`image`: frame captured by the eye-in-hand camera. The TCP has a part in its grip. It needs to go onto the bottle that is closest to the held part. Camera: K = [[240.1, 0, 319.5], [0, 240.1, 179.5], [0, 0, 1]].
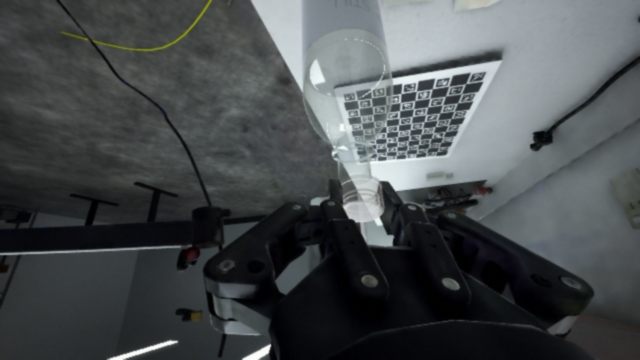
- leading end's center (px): (358, 187)
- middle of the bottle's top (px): (352, 155)
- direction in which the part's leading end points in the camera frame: [0.03, -0.80, 0.60]
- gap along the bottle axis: 25.2 mm
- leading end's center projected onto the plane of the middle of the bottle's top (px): (355, 155)
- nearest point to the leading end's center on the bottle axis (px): (356, 188)
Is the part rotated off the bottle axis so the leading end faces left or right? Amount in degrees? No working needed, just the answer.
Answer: 1° right
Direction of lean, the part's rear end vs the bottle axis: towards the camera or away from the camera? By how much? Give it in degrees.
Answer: 17° towards
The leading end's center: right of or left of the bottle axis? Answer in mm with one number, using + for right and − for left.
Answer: 2.1
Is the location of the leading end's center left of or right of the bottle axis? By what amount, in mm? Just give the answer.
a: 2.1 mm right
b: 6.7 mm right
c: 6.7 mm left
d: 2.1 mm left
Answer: a
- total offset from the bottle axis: 2.1 mm
